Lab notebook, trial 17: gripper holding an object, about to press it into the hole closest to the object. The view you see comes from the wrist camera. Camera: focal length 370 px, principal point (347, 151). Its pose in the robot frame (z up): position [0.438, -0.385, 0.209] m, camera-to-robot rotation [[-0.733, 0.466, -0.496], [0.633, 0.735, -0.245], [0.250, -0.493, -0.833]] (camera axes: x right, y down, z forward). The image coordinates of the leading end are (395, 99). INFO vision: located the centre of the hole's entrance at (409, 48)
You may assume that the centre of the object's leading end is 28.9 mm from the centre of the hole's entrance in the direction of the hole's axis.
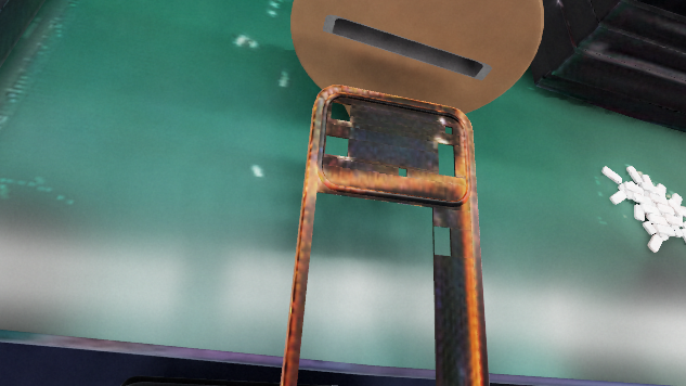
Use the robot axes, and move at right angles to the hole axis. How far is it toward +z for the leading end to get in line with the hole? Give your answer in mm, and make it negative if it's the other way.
7.8
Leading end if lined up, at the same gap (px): (405, 90)
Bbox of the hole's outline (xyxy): [331, 16, 485, 77]
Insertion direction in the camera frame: [0.15, -0.83, 0.54]
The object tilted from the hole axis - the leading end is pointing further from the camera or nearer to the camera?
Nearer
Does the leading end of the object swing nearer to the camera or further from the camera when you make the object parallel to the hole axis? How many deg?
11° further
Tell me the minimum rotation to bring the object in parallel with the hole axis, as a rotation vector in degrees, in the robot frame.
[6, -7, -7]
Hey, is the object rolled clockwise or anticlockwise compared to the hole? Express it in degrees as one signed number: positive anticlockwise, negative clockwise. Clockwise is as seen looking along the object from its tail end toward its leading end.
-1
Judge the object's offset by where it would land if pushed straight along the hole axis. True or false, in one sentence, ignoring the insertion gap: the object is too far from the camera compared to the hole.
True, it is too far from the camera.
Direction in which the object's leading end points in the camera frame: [0.07, -0.92, 0.37]
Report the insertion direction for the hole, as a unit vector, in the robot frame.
[-0.76, -0.65, 0.00]
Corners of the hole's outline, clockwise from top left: (336, 16), (485, 64), (474, 77), (331, 32)
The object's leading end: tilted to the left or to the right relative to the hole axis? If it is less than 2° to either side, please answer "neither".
Left
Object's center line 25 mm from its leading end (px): (394, 146)
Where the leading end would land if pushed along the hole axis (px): (399, 58)
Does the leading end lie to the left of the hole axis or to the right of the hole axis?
Left
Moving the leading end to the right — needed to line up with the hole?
Yes
